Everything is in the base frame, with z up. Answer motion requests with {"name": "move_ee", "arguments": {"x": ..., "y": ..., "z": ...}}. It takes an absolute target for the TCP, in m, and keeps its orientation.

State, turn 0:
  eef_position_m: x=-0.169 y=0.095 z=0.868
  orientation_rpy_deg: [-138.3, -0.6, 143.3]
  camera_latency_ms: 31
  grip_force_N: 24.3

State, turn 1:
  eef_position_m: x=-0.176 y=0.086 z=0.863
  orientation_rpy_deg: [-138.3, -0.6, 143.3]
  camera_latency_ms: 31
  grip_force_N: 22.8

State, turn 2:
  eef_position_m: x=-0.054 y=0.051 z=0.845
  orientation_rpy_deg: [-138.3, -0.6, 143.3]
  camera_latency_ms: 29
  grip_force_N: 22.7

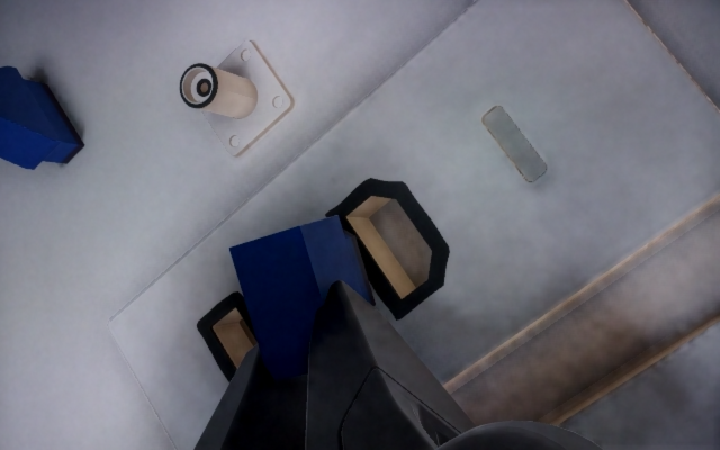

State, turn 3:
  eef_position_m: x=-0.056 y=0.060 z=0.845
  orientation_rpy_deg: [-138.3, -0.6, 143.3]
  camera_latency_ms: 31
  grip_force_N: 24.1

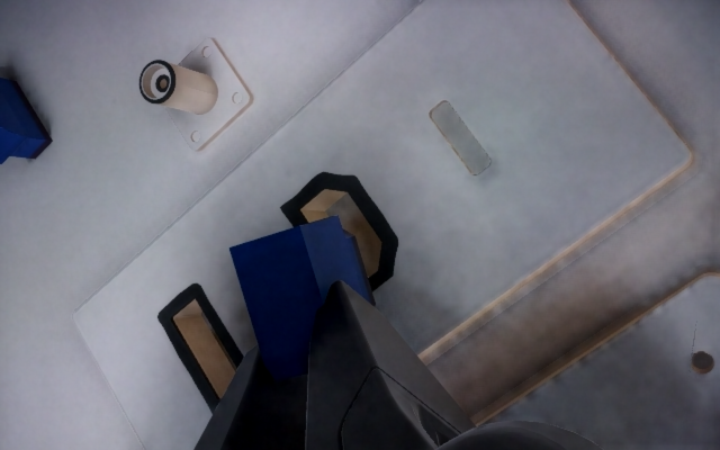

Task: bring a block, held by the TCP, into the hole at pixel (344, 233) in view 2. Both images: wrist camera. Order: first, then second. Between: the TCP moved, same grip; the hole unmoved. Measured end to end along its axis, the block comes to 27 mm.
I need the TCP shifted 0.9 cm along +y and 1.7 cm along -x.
{"name": "move_ee", "arguments": {"x": -0.073, "y": 0.069, "z": 0.845}}
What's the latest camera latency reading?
31 ms
